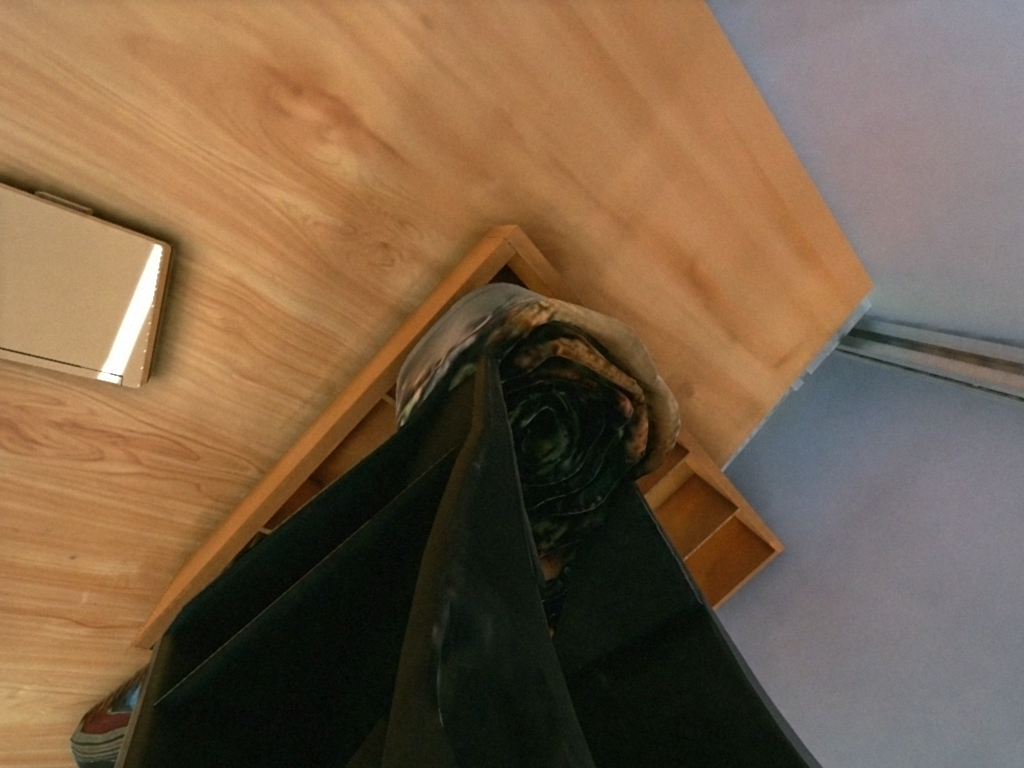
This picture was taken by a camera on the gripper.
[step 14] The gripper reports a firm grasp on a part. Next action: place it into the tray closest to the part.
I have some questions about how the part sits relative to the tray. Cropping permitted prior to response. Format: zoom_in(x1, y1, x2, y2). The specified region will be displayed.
zoom_in(300, 120, 730, 550)
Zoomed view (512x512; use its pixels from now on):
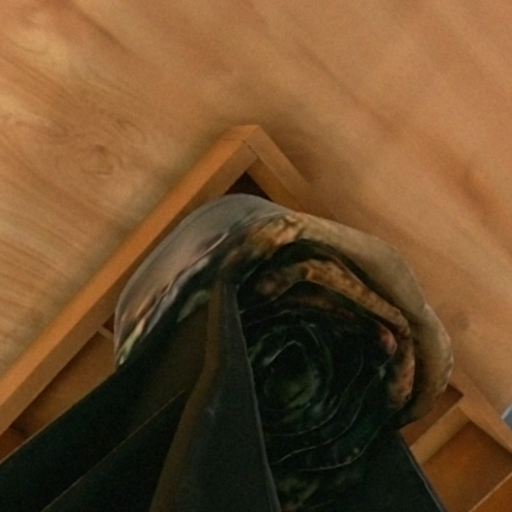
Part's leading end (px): (237, 314)
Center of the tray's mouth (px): (254, 311)
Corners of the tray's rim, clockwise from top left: (257, 155), (382, 299), (252, 430), (100, 325)
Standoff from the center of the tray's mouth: 3.1 mm
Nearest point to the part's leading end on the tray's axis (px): (256, 314)
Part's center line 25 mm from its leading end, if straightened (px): (256, 343)
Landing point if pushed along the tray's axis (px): (235, 311)
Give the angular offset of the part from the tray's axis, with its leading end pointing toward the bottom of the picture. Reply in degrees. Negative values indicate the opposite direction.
1
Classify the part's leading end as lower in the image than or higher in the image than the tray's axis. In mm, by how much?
Higher, 1.0 mm
